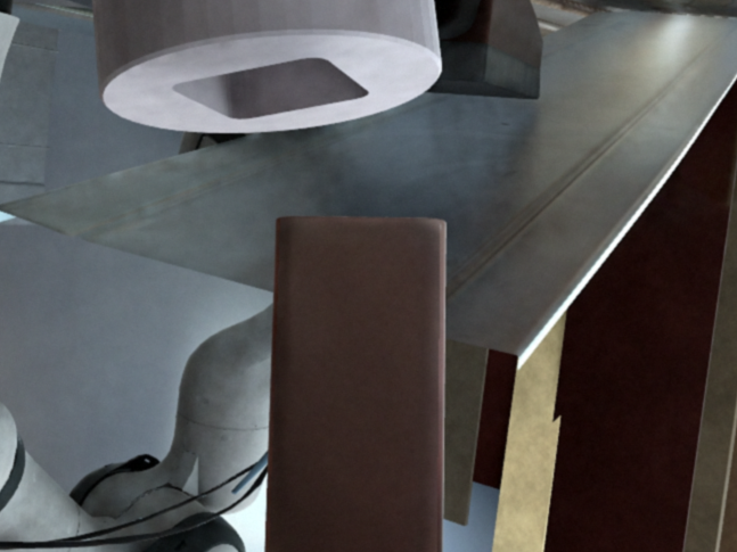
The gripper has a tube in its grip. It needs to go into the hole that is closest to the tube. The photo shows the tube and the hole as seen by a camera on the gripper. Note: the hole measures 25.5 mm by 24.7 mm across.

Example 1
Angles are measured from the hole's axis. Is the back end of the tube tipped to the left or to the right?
left

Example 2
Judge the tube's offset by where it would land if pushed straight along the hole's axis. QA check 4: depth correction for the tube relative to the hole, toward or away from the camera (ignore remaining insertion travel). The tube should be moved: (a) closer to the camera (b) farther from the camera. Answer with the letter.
b

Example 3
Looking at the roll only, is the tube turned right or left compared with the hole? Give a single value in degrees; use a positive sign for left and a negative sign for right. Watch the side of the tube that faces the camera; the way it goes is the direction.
-15.1

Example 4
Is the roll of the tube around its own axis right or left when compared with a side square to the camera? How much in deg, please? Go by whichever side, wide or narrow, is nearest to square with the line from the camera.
Left, 2.8°

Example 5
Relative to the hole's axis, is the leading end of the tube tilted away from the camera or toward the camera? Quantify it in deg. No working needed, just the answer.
Away, 0.3°
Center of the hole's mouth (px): (274, 91)
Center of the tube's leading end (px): (363, 229)
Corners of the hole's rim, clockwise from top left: (163, 86), (321, 54), (373, 95), (236, 121)
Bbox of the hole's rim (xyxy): [163, 54, 373, 121]
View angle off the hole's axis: 73.9°
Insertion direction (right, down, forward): [-0.11, -0.98, 0.14]
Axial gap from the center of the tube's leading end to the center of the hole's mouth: 23.9 mm
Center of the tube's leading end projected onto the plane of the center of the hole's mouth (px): (347, 76)
